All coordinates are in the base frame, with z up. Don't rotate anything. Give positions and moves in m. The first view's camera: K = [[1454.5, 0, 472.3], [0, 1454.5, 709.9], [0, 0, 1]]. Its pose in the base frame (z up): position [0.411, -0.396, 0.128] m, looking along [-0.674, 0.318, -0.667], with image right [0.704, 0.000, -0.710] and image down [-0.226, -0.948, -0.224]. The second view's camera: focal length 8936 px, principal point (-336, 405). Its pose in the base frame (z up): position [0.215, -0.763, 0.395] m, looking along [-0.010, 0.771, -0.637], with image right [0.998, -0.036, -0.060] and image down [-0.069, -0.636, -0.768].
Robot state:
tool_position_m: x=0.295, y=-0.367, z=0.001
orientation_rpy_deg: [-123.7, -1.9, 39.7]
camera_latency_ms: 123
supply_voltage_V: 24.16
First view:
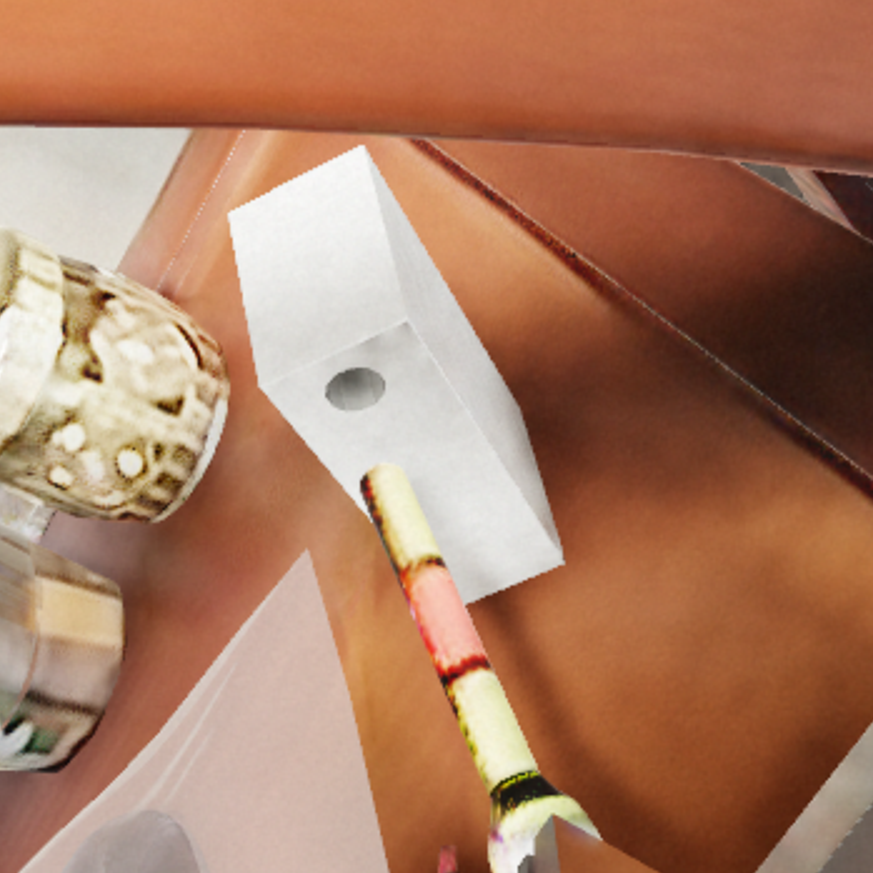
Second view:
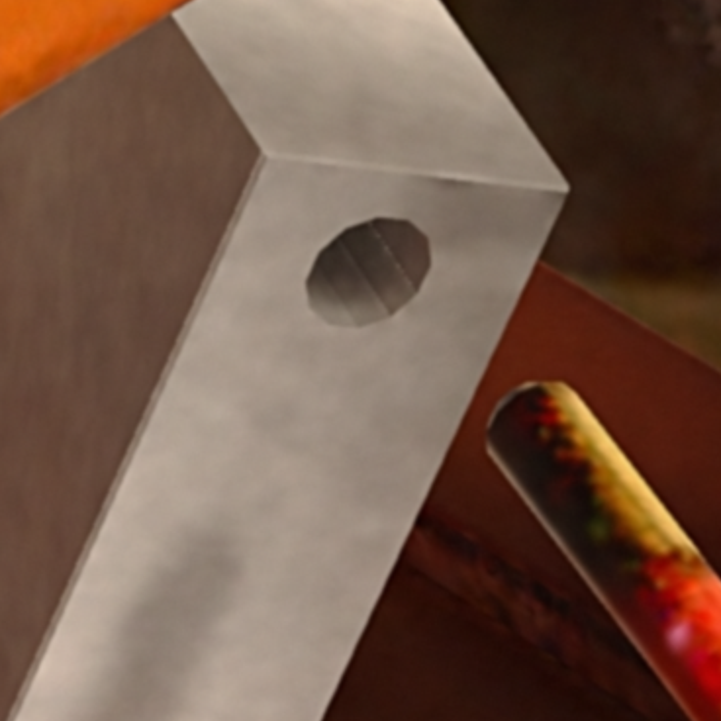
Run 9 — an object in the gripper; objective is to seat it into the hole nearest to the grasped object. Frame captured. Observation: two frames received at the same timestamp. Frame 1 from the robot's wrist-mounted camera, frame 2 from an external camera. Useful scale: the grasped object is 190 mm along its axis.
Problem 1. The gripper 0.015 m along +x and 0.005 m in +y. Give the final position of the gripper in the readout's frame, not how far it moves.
x=0.310, y=-0.362, z=0.001
